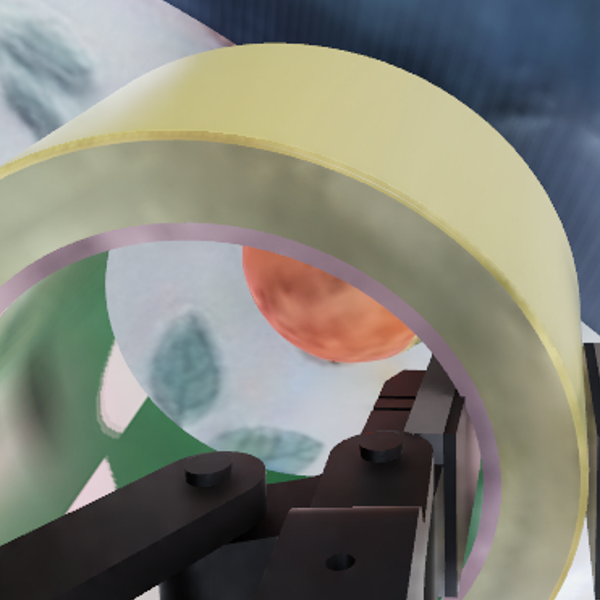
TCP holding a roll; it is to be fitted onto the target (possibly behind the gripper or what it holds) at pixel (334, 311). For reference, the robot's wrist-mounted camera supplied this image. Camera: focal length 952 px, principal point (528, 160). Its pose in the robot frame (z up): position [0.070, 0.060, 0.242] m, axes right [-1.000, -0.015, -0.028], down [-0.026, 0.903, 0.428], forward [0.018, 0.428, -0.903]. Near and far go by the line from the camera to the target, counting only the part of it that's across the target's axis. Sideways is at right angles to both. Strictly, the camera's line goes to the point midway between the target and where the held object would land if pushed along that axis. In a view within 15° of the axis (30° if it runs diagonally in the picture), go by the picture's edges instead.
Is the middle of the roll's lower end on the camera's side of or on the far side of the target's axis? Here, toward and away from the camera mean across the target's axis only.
Camera's side
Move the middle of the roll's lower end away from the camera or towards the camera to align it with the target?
Away
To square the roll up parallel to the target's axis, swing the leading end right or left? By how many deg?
Left, 2°
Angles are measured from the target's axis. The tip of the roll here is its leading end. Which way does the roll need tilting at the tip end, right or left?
Left
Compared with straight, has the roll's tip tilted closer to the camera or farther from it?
Farther from the camera.
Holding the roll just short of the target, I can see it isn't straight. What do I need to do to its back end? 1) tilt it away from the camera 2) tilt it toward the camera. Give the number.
1
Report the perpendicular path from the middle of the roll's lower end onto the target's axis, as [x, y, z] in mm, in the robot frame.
[-4.2, 3.8, 0.0]
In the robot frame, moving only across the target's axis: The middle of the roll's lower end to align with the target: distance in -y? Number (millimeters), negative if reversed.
-3.8
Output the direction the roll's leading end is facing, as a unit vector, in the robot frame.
[0.00, 0.09, -1.00]
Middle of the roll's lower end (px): (303, 313)
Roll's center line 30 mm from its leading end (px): (256, 407)
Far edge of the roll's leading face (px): (223, 517)
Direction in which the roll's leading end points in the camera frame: [0.02, -0.34, 0.94]
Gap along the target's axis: 6.5 mm
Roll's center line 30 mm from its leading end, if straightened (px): (258, 421)
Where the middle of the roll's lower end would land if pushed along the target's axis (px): (311, 294)
